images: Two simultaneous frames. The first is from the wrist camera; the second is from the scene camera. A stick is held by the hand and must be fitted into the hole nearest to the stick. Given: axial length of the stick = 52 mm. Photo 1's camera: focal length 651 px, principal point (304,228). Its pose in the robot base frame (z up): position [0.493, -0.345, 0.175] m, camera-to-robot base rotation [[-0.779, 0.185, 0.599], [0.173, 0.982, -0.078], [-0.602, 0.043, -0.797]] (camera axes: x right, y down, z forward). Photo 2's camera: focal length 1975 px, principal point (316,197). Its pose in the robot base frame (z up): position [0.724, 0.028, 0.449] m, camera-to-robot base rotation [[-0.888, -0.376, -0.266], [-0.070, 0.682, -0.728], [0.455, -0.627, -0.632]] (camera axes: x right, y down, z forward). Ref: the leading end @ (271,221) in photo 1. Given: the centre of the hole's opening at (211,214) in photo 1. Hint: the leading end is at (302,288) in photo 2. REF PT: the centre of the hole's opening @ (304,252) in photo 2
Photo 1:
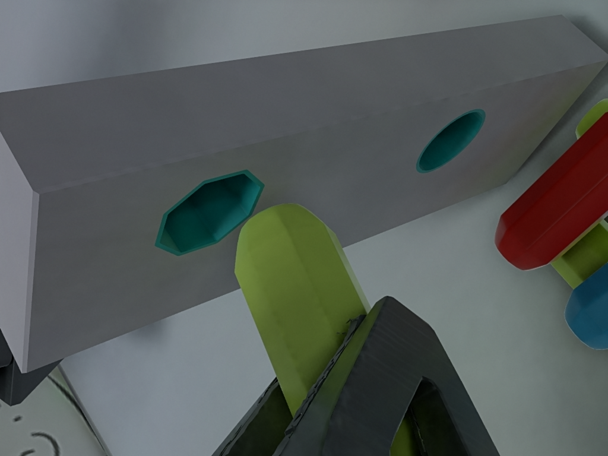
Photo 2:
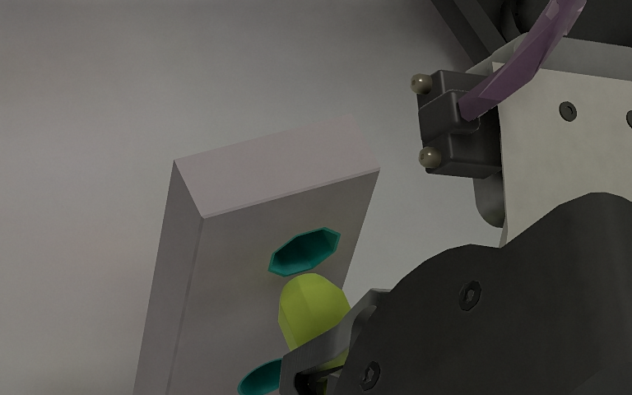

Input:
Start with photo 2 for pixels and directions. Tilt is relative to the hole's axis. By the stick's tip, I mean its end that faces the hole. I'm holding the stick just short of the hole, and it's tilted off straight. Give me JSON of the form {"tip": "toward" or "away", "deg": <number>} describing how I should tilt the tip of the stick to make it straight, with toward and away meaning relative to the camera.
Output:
{"tip": "toward", "deg": 11}
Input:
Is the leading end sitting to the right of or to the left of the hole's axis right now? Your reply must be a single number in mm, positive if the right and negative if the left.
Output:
-4.9
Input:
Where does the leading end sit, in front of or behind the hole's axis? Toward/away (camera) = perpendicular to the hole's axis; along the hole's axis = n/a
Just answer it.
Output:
behind
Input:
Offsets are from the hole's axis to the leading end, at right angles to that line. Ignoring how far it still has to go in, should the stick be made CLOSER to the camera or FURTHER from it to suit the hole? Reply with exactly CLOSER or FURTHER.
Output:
CLOSER
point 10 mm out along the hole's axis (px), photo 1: (240,256)
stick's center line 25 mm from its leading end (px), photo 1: (325,342)
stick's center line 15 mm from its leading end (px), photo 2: (320,328)
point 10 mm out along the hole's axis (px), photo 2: (319,281)
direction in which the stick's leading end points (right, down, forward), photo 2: [-0.32, -0.70, 0.64]
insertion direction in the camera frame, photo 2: [-0.41, -0.78, 0.48]
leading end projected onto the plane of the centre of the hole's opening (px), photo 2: (295,274)
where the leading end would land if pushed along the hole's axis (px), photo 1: (258,202)
